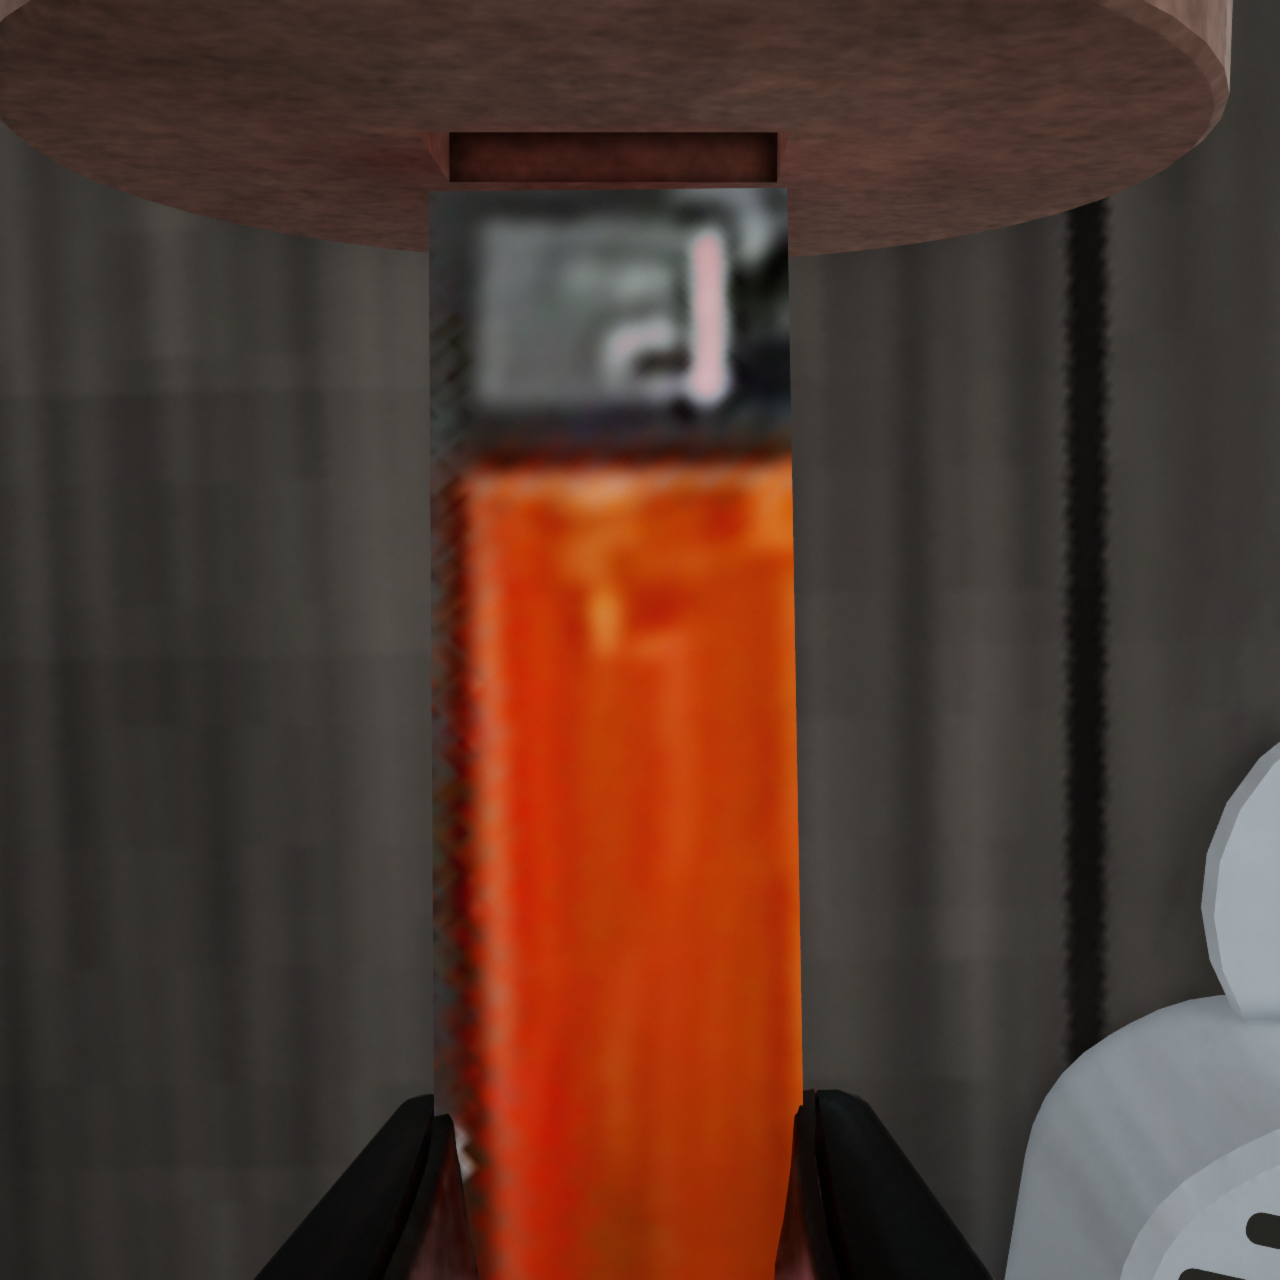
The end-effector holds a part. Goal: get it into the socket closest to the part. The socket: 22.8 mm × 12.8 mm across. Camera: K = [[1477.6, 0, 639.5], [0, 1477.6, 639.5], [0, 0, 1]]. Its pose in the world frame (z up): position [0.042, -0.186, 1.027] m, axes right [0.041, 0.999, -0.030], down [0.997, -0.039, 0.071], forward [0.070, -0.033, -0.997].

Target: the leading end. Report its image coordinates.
(609, 221)
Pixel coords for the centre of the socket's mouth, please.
(607, 158)
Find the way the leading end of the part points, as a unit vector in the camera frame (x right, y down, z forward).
[-0.01, -1.00, 0.05]
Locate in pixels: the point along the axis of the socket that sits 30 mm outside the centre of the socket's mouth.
(604, 617)
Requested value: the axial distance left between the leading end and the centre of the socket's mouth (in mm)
4.1 mm
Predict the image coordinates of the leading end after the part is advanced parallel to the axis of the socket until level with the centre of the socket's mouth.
(609, 158)
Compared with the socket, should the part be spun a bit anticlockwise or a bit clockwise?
anticlockwise
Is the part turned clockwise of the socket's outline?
Yes.
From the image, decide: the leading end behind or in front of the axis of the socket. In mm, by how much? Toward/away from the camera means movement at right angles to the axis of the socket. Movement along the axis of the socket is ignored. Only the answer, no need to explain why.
In front, 0.1 mm
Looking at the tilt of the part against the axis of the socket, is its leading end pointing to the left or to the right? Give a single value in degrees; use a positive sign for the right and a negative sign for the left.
-1
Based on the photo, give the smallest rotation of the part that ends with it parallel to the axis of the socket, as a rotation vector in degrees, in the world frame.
[0, 7, -1]
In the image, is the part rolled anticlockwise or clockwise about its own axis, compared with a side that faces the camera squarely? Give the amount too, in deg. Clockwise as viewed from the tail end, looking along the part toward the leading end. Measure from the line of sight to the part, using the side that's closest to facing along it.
Anticlockwise, 1°
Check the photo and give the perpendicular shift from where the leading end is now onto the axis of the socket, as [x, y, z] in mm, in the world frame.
[0.0, -0.1, -0.1]
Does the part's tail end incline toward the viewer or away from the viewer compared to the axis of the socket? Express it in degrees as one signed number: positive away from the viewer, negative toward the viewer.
-7
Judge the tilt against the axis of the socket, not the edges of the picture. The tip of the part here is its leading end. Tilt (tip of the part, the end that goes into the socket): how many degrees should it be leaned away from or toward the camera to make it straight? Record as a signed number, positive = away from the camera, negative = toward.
-7°
